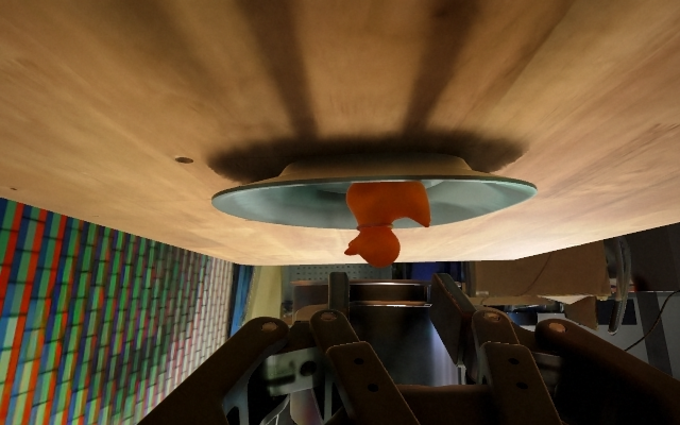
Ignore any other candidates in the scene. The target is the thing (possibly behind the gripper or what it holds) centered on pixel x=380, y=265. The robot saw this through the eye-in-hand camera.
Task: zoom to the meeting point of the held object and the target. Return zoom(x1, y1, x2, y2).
zoom(240, 160, 490, 410)
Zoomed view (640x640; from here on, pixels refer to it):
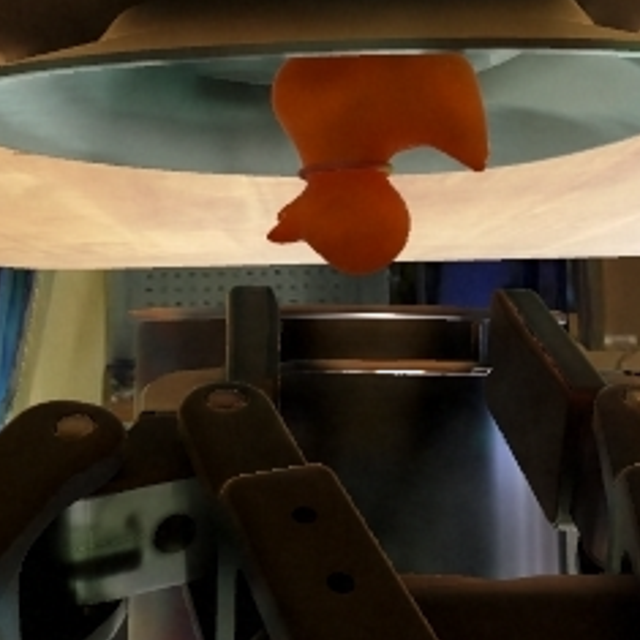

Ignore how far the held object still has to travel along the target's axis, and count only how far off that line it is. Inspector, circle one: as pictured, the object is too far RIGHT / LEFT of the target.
Left

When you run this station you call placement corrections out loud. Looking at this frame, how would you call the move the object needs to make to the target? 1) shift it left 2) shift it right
2

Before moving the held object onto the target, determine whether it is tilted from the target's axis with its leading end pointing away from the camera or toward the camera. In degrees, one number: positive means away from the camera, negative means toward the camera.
0.4

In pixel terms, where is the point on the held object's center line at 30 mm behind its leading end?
[344, 454]

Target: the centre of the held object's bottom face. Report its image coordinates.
[341, 313]

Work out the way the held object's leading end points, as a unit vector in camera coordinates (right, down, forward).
[0.00, -0.98, 0.22]

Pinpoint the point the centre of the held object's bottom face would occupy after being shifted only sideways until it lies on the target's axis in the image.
[361, 312]

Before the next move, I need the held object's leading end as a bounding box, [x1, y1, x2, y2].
[125, 302, 565, 320]

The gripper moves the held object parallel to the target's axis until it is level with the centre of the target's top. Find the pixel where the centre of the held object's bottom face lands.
[340, 270]

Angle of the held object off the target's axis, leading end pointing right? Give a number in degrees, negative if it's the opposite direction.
1.3

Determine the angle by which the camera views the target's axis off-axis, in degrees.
85.6°

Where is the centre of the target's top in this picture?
[359, 269]
